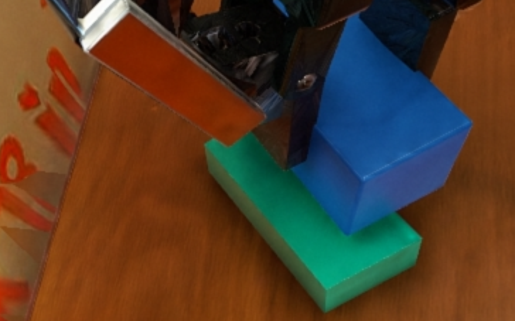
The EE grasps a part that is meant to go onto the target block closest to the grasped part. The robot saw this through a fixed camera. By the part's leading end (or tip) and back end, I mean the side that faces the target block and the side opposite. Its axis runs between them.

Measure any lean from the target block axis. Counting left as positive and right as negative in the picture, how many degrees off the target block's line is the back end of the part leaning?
-4°

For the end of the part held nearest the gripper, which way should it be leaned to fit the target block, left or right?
left

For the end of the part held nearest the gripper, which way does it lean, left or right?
right

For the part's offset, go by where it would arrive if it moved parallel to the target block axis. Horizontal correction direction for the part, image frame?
left

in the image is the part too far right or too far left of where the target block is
too far right

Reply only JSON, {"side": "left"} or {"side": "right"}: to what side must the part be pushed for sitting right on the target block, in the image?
{"side": "left"}

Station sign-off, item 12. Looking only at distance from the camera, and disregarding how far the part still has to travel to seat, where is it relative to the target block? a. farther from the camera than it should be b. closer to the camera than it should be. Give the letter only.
a

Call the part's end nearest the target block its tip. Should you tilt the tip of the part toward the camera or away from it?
toward
